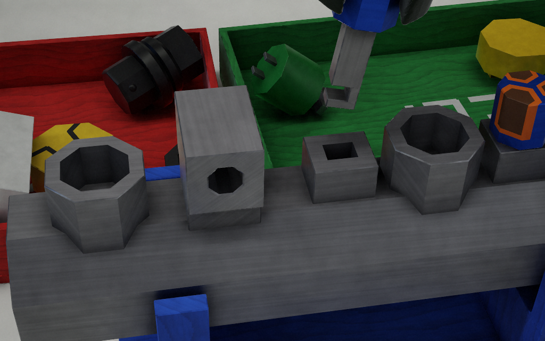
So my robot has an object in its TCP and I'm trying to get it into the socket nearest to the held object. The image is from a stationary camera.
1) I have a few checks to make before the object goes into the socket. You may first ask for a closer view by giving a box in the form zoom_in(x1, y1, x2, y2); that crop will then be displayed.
zoom_in(230, 0, 460, 230)
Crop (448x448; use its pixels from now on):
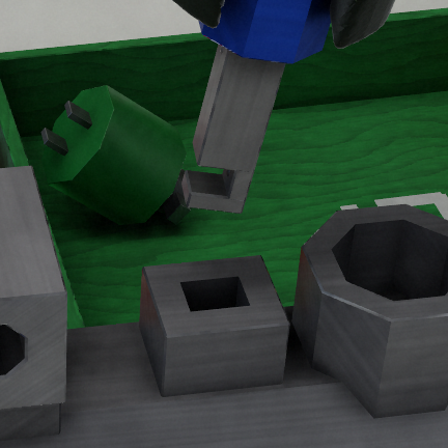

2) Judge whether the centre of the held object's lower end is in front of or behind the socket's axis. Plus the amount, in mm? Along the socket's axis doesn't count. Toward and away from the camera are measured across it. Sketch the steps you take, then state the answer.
Leading end at [211, 199], socket at [214, 293]
Gap along the axis ≈ 14.3 mm
Pushed straight in, it lands at [204, 279]
Its miss has a component of 13.0 px away from the viewer
Scale that way ≈ 4.38 px/mm
Offset = 13.0 / 4.38 = 3.0 mm
=> Behind, 3.0 mm

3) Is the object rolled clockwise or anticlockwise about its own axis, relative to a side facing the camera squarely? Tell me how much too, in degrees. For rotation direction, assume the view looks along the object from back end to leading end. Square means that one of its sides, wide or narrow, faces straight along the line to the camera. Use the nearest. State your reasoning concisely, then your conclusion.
Across its leading end, its midline runs from [183, 196] to [239, 202]
Square to the camera, that would run from [183, 192] to [239, 207]
So it's rolled about 16° anticlockwise
=> Anticlockwise, 16°

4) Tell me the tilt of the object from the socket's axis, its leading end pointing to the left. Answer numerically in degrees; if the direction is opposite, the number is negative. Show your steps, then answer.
Leading end at [211, 199]
20 mm back along its center line: [246, 74]
If it were straight, that would be at [221, 75]
The difference has a component of 24.4 px to the right
At about 7.64 px/mm, that's 24.4 / 7.64 = 3.2 mm
Its back end leans asin(3.2 / 20) = 9° that way, so its leading end points to the left
=> +9

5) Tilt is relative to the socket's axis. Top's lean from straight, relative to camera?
4° away from the camera.

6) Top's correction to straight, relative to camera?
4° toward the camera.

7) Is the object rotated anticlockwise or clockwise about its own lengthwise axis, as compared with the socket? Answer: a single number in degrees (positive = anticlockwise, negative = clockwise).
-7

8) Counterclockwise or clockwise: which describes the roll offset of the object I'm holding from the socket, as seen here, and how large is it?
Clockwise, 7°.

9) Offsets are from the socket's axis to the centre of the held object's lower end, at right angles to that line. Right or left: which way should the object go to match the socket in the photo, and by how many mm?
Right, 1.6 mm

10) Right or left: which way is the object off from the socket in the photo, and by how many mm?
Left, 1.6 mm
